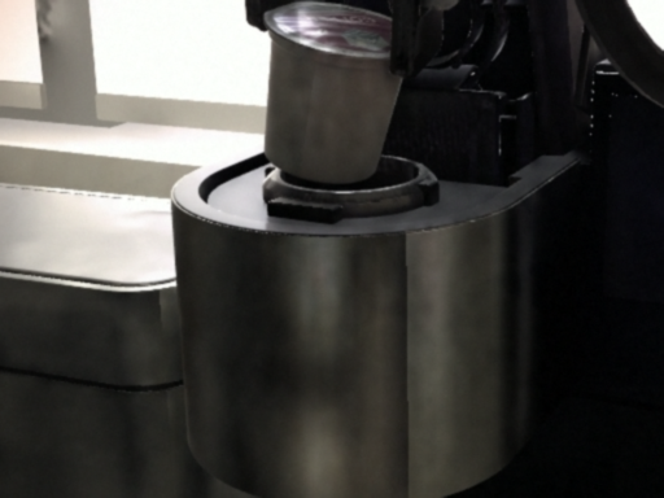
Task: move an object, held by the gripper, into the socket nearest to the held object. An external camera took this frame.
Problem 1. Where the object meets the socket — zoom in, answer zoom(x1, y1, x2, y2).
zoom(120, 0, 520, 400)
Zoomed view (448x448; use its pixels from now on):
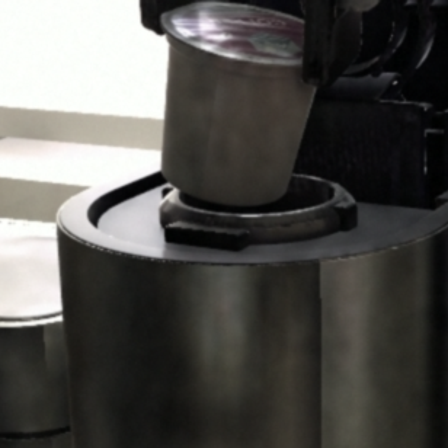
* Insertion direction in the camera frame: [0.03, 0.95, 0.31]
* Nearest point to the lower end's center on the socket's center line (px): (256, 174)
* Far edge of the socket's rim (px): (255, 174)
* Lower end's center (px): (223, 178)
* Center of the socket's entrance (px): (256, 193)
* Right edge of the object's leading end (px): (286, 188)
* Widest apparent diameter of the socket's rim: 156 px
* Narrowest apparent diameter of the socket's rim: 39 px
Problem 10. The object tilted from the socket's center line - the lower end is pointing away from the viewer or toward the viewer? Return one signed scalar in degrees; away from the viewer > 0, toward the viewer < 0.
+10
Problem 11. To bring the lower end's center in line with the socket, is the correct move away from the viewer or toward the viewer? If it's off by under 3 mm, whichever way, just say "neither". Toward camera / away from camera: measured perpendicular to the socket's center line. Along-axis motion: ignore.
Away
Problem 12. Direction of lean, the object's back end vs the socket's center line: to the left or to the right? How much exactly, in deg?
11° right
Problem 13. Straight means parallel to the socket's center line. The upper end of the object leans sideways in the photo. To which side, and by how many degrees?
Right, 11°
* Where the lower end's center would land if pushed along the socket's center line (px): (224, 197)
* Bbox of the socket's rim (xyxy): [178, 174, 334, 213]
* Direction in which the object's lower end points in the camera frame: [-0.16, 0.87, 0.46]
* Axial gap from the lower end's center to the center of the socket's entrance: 5.7 mm
